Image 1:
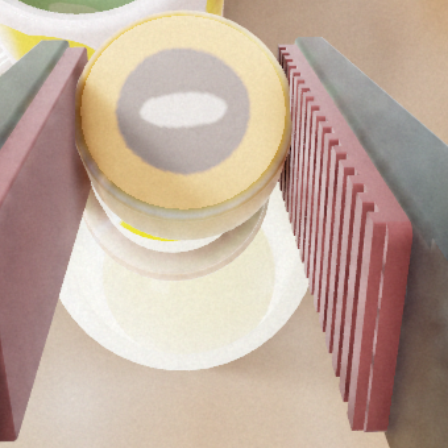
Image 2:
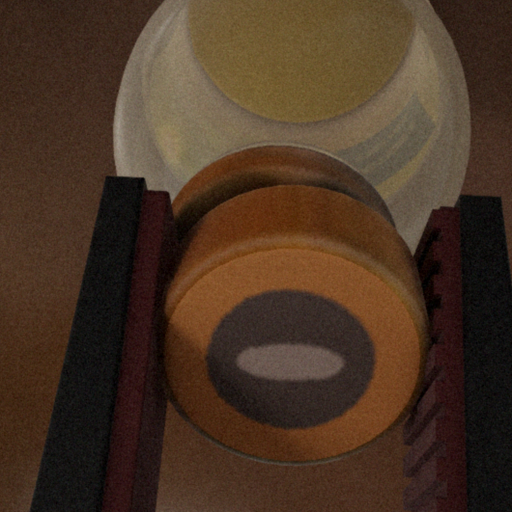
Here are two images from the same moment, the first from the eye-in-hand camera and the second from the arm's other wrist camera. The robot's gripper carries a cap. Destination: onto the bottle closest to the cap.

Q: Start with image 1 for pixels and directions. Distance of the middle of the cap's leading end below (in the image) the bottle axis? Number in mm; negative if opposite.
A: -3.3
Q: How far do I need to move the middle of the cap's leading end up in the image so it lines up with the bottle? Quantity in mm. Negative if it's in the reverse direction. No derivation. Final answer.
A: -3.3
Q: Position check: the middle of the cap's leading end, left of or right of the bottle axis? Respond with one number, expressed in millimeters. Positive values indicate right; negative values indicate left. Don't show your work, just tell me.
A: 2.3
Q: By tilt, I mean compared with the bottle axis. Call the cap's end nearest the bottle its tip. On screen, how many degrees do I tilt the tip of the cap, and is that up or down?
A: 2°, up
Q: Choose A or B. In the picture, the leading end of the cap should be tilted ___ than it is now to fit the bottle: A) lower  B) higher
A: B
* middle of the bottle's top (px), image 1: (173, 178)
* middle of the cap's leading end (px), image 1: (184, 141)
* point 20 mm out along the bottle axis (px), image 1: (167, 145)
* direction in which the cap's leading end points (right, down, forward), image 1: [-0.03, 0.20, 0.98]
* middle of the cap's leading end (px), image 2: (291, 302)
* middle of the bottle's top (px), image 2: (276, 277)
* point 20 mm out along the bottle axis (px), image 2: (268, 362)
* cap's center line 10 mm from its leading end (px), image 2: (290, 344)
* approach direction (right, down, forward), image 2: [0.11, -0.52, 0.84]
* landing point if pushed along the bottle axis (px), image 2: (294, 258)
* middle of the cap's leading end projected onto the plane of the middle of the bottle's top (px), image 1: (186, 159)
